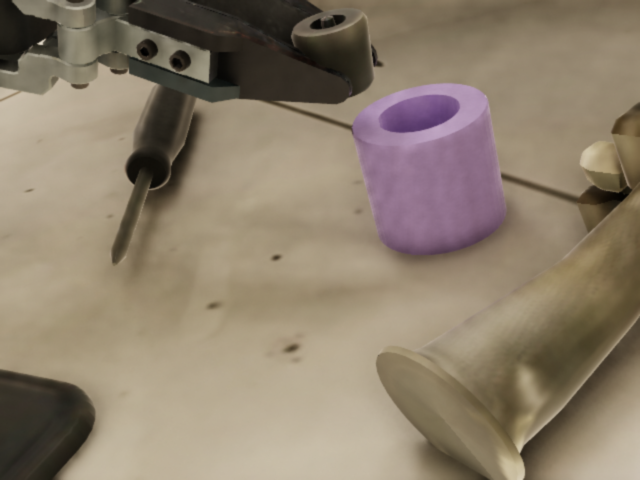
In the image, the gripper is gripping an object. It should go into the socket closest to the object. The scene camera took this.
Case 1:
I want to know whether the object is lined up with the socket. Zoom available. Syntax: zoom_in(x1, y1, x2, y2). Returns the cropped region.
zoom_in(200, 0, 530, 330)
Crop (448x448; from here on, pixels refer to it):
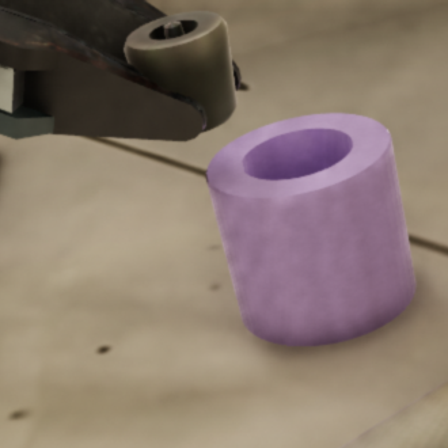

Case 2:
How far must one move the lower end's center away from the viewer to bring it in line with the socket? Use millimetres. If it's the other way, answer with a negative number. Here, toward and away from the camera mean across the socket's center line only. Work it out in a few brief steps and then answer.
Lower end at (195, 118), socket at (296, 153)
Gap along the axis ≈ 13.4 mm
Pushed straight in, it lands at (210, 178)
Its miss has a component of 3.7 px toward the viewer
Scale that way ≈ 1.99 px/mm
Offset = 3.7 / 1.99 = 1.9 mm
Final answer: 1.9

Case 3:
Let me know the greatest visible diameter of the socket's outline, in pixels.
113 px

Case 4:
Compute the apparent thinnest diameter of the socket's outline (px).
46 px

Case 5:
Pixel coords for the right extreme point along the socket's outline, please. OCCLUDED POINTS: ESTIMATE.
(352, 139)

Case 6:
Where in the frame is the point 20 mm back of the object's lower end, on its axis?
(172, 24)

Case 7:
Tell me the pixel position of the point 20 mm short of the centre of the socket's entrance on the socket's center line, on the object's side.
(277, 62)

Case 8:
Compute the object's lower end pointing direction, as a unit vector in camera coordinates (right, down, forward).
[0.24, 0.83, 0.50]

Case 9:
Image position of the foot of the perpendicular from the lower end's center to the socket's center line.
(283, 93)
